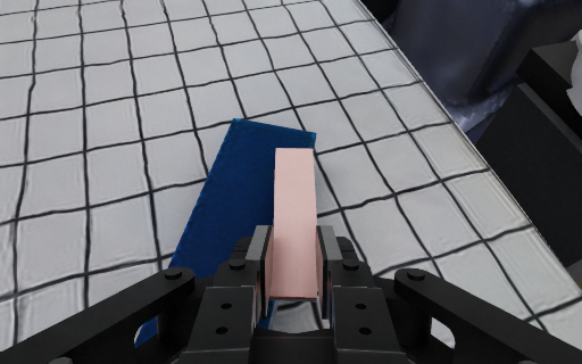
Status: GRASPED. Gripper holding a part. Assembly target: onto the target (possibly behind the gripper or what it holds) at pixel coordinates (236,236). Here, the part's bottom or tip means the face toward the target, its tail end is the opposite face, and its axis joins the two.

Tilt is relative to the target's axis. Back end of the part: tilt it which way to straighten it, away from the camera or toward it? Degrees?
Away from the camera, 8°

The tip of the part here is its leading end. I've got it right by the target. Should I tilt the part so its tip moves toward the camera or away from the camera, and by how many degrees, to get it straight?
Tip toward the camera, 8°

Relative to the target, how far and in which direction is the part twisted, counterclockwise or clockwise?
It's twisted 12° counterclockwise.

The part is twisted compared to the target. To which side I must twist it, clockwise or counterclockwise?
Clockwise

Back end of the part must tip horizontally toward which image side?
Right

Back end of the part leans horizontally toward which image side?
Left

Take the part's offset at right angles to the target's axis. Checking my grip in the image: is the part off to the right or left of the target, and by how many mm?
Right, 28.6 mm
